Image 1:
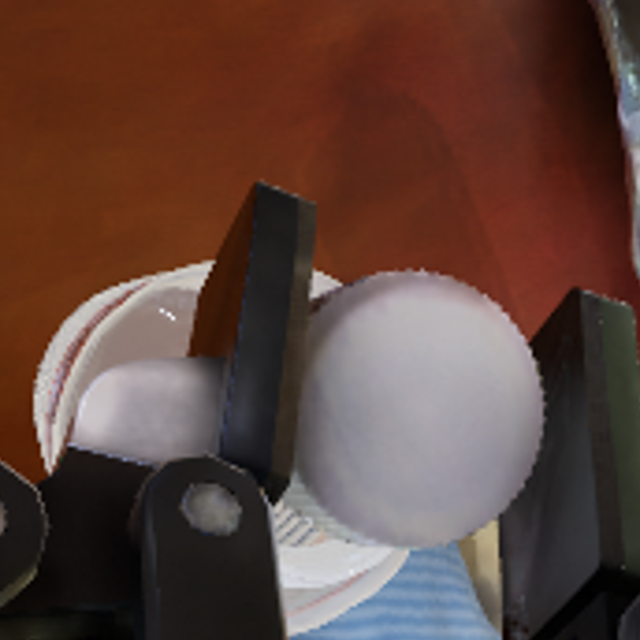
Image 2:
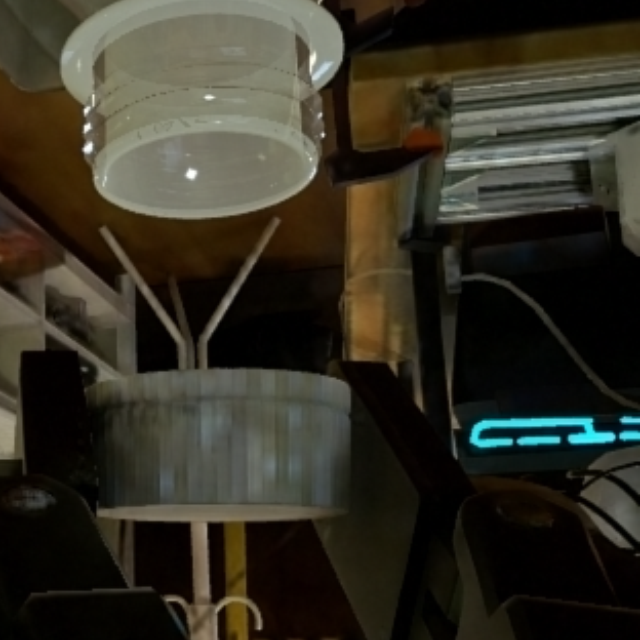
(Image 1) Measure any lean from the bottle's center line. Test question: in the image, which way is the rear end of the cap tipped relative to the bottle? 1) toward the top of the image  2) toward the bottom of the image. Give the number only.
1
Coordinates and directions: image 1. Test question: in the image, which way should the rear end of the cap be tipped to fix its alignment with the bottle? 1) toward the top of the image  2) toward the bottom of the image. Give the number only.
2
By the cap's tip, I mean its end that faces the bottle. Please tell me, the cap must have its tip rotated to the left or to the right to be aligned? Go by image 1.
To the right.
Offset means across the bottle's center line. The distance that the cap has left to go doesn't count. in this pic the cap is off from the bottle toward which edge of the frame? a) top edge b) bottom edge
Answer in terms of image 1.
a
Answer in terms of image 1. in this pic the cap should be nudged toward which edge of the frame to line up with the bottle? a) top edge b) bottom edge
b
